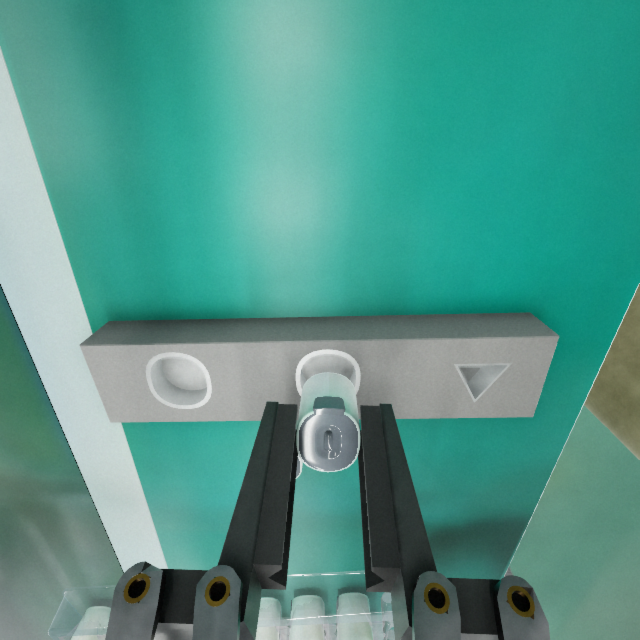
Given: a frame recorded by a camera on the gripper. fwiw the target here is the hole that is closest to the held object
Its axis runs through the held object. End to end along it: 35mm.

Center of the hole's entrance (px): (328, 379)
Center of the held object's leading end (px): (328, 400)
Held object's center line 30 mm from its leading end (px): (328, 434)
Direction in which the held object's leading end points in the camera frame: [0.03, -0.25, 0.97]
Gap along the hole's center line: 10.3 mm
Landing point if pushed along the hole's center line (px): (328, 387)
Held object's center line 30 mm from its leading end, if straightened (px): (329, 447)
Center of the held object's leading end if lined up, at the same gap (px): (328, 392)
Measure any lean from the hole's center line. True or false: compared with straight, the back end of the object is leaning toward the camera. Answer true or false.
true
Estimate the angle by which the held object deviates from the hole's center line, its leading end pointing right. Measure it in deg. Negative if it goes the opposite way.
1
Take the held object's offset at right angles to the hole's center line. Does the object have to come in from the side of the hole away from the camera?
Yes
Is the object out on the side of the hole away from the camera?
Yes
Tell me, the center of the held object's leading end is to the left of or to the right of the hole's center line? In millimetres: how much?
Right, 0.1 mm
